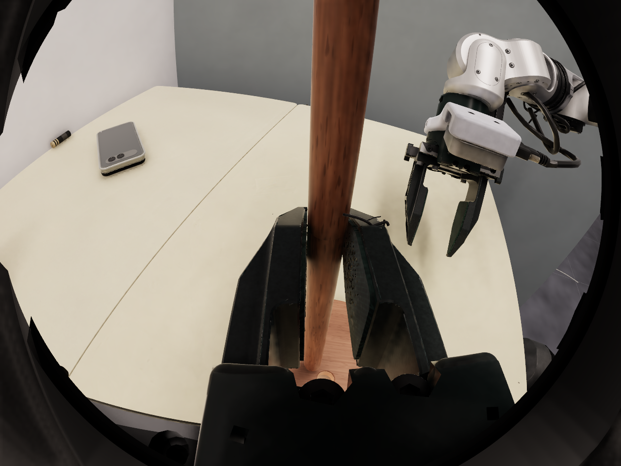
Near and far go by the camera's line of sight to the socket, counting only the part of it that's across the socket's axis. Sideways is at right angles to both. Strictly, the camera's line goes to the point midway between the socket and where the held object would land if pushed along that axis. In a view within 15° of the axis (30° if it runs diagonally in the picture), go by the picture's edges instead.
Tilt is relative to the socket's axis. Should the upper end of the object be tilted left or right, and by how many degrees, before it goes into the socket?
Right, 2 degrees
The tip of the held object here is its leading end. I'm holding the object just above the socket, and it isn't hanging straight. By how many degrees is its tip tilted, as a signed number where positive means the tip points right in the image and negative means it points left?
2°
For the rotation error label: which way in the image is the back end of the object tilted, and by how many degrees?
Left, 2°
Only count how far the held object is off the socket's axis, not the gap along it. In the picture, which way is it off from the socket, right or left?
left
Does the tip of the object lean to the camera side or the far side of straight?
It leans to the far side, by 6°.
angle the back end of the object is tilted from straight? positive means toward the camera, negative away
+6°
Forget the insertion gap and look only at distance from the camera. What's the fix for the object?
Move it toward the camera.
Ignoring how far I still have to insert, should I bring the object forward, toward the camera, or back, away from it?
I should bring it forward.
